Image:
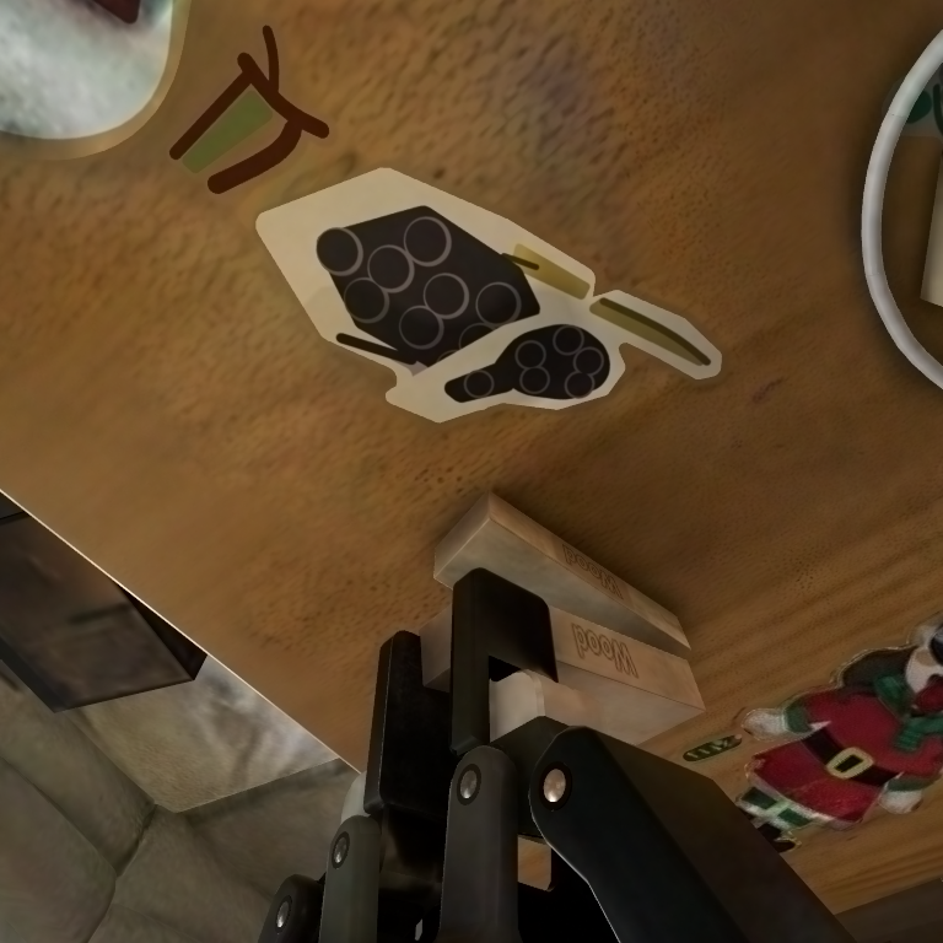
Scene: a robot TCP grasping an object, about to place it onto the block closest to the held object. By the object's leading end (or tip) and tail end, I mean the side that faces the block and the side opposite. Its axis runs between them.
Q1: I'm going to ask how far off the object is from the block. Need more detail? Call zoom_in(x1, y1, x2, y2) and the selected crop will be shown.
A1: zoom_in(280, 393, 830, 943)
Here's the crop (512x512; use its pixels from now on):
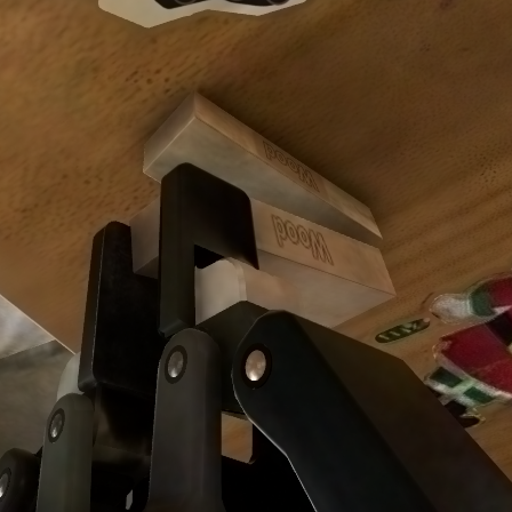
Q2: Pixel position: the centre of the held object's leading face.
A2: (263, 235)
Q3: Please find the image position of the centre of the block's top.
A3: (267, 207)
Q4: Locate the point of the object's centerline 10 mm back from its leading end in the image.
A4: (271, 269)
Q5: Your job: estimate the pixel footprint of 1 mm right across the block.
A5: 3.4
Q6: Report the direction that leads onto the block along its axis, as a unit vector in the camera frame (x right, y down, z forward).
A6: [-0.01, -0.47, 0.88]
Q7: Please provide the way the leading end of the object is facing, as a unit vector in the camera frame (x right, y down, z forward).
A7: [-0.11, -0.71, 0.70]
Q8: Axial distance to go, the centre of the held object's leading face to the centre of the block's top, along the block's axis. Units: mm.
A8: 13.9 mm
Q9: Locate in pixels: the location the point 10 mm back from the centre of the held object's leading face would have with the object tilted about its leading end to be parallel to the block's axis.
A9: (269, 263)
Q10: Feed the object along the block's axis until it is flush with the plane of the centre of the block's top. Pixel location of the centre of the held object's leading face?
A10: (257, 202)
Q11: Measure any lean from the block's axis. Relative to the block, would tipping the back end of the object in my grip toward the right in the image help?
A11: No
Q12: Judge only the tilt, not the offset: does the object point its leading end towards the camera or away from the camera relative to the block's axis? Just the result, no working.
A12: Towards
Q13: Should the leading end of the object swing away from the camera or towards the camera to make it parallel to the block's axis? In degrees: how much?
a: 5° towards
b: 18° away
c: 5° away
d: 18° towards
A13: b
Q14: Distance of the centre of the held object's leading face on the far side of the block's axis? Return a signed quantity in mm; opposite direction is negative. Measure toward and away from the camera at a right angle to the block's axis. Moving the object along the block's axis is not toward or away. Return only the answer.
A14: -2.7
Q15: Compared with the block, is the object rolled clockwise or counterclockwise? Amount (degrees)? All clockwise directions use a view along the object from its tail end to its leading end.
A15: 1° clockwise
